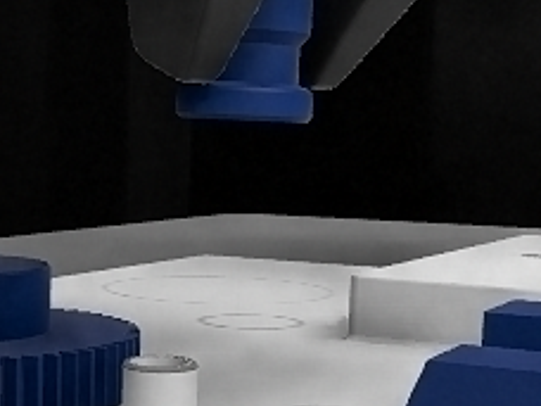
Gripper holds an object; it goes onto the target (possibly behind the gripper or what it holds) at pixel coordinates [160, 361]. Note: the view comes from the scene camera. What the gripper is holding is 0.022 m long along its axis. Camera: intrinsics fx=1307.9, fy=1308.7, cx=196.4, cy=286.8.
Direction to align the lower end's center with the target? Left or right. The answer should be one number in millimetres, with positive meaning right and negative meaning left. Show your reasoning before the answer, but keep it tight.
Lower end at (243, 120), target at (160, 361)
Gap along the axis ≈ 26.6 mm
Pushed straight on, it lands at (236, 365)
Its miss has a component of 76.0 px right
Scale that way ≈ 9.1 px/mm
Offset = 76.0 / 9.1 = 8.4 mm
So: -8.4

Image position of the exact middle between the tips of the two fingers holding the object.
(233, 77)

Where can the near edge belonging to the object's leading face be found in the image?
(245, 120)

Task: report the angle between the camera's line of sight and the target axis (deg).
80°

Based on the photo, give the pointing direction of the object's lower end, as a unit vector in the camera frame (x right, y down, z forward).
[-0.05, 0.99, 0.13]

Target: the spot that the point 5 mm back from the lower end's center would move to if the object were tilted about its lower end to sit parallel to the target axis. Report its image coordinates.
(244, 72)
